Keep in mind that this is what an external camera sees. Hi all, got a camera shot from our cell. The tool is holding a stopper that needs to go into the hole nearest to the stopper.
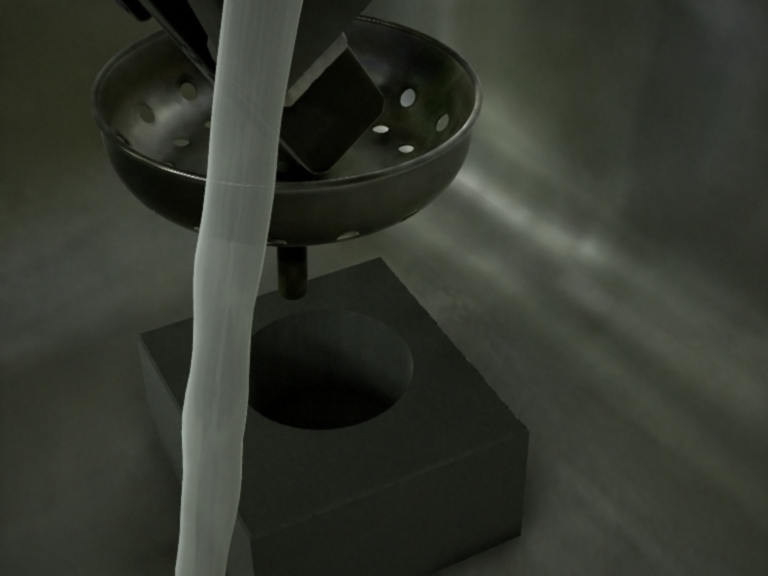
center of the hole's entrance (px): (323, 366)
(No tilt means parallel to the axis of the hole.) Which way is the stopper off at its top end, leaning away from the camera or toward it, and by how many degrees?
Away from the camera, 3°
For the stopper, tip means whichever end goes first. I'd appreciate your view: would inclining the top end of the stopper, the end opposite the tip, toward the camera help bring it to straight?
Yes
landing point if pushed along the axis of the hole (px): (297, 354)
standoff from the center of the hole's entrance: 18 mm
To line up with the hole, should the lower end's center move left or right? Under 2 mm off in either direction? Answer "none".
right
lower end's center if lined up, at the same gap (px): (320, 305)
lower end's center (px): (293, 294)
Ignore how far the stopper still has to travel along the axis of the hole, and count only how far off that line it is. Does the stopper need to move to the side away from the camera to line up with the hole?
No
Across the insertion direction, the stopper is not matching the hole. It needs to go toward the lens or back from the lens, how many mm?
Toward the lens, 5 mm.
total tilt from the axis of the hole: 4 degrees
